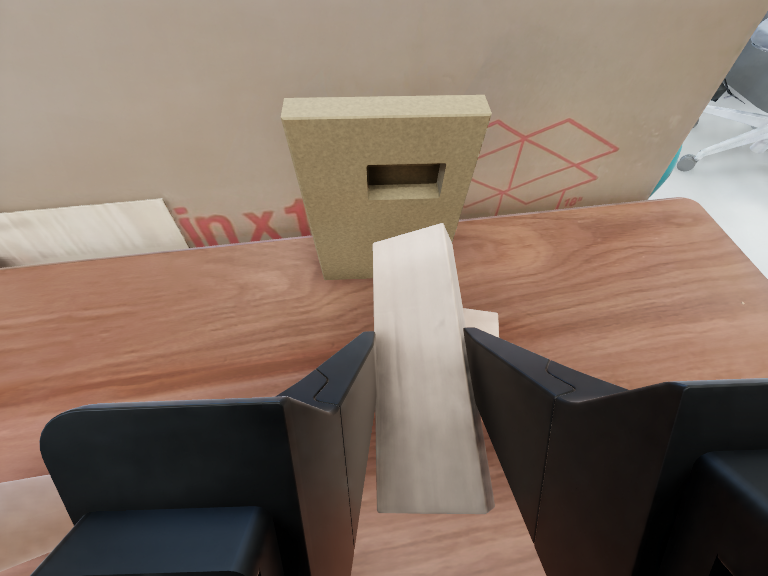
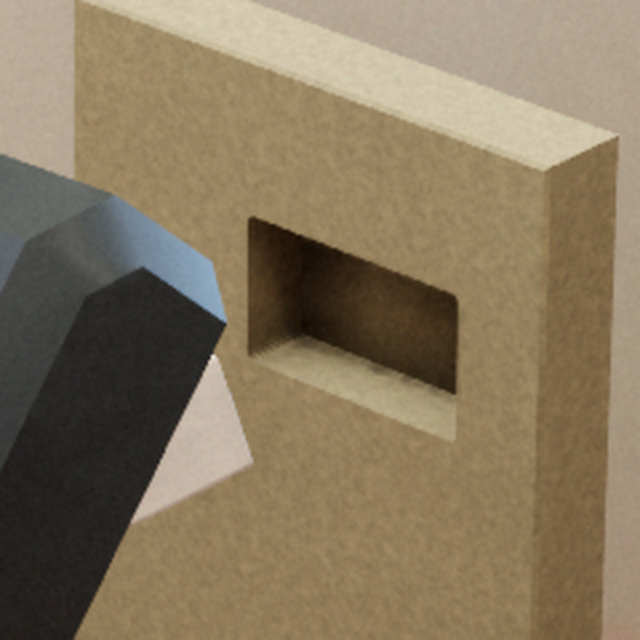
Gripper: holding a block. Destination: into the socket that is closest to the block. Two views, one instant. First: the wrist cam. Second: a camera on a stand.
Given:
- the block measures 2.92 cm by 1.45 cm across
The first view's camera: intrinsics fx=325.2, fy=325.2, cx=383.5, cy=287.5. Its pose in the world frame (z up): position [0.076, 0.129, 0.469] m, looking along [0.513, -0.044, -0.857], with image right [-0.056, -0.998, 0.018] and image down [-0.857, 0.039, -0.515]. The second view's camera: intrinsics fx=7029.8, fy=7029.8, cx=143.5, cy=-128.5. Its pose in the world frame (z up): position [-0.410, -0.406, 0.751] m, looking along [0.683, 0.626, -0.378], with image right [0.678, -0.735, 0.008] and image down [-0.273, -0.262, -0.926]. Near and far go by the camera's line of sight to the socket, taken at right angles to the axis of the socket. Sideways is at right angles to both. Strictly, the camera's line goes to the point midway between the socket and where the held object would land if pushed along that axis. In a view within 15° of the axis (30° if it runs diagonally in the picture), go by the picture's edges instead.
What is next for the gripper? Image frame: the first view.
Twist the block 24.5° clockwise, as seen from its rear end. Then guide it straight in.

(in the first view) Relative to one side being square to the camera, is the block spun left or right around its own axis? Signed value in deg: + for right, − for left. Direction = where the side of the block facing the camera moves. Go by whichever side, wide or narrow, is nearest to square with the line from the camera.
-16.1
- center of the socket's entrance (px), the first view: (405, 182)
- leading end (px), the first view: (412, 242)
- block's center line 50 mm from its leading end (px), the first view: (423, 365)
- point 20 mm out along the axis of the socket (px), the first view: (409, 215)
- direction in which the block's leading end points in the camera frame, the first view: [-0.03, -0.87, 0.49]
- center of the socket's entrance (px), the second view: (350, 328)
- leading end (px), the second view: (160, 418)
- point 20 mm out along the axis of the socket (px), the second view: (244, 379)
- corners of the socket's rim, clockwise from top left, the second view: (247, 214), (459, 296), (455, 443), (246, 358)
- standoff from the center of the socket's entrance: 35.1 mm
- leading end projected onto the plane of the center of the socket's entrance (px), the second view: (349, 327)
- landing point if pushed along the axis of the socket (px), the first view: (404, 182)
